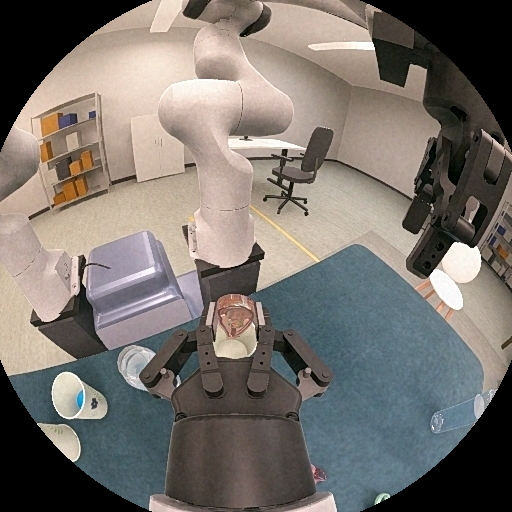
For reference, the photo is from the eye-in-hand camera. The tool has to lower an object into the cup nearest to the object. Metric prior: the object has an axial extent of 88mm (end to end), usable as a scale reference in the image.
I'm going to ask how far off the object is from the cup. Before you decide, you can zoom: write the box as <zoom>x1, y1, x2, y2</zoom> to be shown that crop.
<zoom>180, 280, 290, 390</zoom>
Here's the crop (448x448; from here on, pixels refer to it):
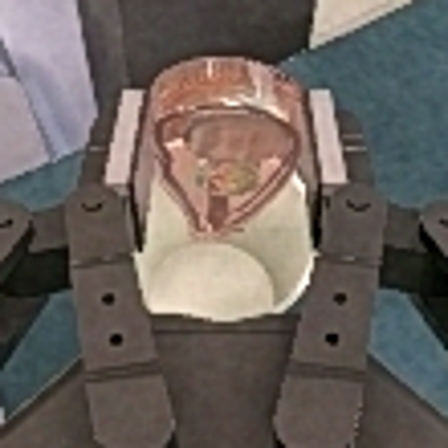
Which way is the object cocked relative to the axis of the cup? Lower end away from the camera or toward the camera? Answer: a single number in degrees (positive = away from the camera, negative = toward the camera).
+1
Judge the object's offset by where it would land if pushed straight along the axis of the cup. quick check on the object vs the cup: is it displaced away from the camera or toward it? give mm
toward the camera, 5 mm
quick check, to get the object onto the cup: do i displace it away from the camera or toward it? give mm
away from the camera, 5 mm
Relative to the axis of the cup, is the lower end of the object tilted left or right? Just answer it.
Left
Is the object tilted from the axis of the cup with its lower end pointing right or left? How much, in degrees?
Left, 3°
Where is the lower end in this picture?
[206, 226]
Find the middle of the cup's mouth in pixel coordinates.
[209, 230]
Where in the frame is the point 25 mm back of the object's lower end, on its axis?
[210, 194]
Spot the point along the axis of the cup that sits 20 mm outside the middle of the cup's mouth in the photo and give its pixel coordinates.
[209, 205]
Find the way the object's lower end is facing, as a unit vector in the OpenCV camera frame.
[-0.16, 0.73, 0.66]
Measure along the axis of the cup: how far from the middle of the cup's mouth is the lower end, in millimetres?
Can't tell exactly at this size: about 0 to 29 mm. A closer look would settle it.
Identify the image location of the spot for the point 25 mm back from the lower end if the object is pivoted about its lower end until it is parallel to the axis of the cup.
[206, 193]
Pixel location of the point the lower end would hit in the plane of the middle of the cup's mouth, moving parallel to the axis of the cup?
[206, 243]
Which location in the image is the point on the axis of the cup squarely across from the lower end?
[209, 212]
